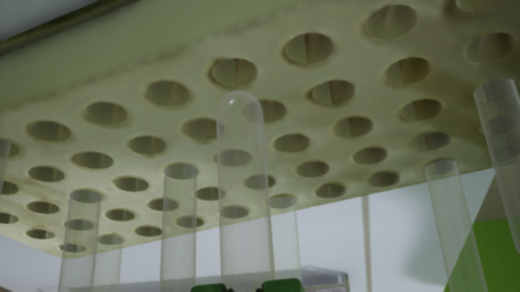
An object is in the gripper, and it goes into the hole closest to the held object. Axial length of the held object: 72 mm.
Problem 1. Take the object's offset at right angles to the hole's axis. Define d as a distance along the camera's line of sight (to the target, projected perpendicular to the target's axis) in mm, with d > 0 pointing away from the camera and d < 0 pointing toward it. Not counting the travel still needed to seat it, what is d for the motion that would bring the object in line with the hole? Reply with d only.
4.9
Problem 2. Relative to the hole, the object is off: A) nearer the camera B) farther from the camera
A
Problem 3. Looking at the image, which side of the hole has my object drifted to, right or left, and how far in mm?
Right, 0.7 mm
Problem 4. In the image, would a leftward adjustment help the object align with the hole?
Yes
